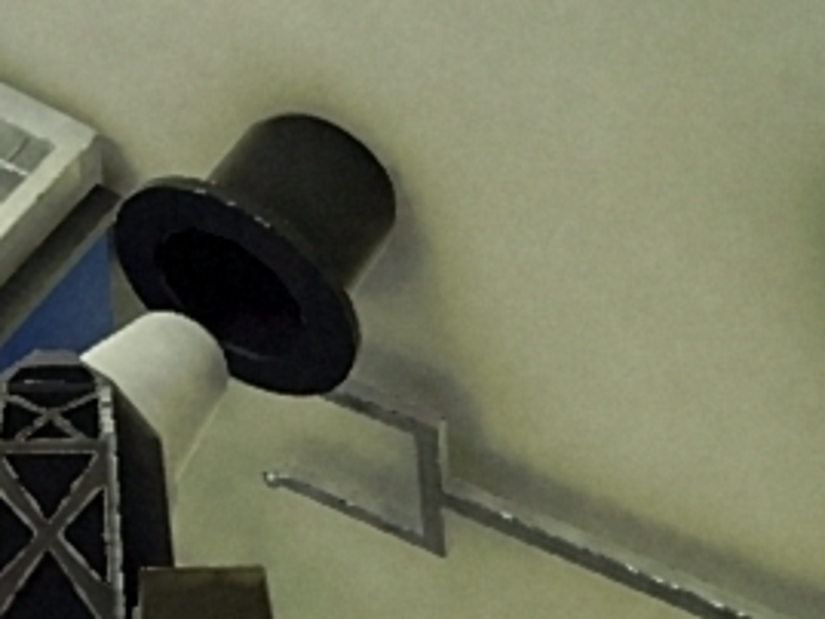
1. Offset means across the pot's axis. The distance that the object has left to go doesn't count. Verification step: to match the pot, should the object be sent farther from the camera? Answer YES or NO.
NO

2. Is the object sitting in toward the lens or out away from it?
out

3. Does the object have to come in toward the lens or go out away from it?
in

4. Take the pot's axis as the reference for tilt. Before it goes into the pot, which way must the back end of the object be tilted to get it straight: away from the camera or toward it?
The back end must be tilted 21° away from the camera.

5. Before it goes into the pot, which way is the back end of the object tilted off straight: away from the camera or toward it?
The back end is tilted 21° toward the camera.

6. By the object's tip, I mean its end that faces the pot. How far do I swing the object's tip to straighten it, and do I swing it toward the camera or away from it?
21°, toward the camera
